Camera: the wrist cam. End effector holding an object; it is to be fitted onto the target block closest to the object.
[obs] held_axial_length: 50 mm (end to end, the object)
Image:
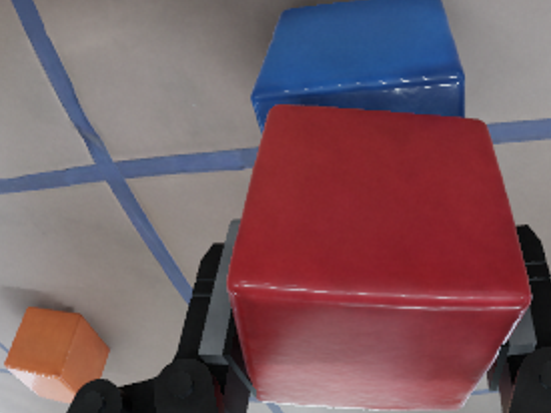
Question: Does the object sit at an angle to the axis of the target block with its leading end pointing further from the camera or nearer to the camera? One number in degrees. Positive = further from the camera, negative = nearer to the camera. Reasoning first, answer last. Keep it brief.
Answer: If it were straight, the object would be seen about 44° from end-on
It's seen about 44° from end-on
Its tail end leans 44 - 44 = 0°
Answer: 0
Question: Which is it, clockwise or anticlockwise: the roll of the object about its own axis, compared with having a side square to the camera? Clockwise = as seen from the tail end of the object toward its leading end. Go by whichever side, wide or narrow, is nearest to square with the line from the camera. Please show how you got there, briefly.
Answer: Across its leading end, its midline runs from [274, 178] to [464, 191]
Square to the camera, that would run from [274, 185] to [465, 185]
So it's rolled about 5° clockwise
Answer: Clockwise
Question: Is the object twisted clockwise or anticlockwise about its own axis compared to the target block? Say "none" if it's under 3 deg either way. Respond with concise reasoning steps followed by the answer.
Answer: Across its leading end, its midline runs from [274, 178] to [464, 191]
Matched to the target block, that would run from [277, 193] to [466, 176]
So it's rolled about 12° clockwise
Answer: Clockwise
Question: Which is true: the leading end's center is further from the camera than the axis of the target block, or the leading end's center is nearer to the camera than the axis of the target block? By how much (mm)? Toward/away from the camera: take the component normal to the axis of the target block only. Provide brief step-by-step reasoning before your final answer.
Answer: Leading end at [370, 185], target block at [367, 167]
Gap along the axis ≈ 2.2 mm
Pushed straight on, it lands at [370, 179]
Its miss has a component of 12.0 px further from the camera
Scale that way ≈ 2.92 px/mm
Offset = 12.0 / 2.92 = 4.1 mm
Answer: 4.1 mm further
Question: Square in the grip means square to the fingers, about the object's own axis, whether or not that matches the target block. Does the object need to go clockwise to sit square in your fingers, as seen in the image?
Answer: No
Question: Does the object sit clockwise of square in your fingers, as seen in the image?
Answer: Yes
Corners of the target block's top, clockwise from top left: [247, 96], [465, 74], [464, 224], [294, 237]
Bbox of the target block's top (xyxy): [247, 74, 465, 237]
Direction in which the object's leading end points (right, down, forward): [0.02, -0.66, 0.75]
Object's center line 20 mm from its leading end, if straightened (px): [369, 247]
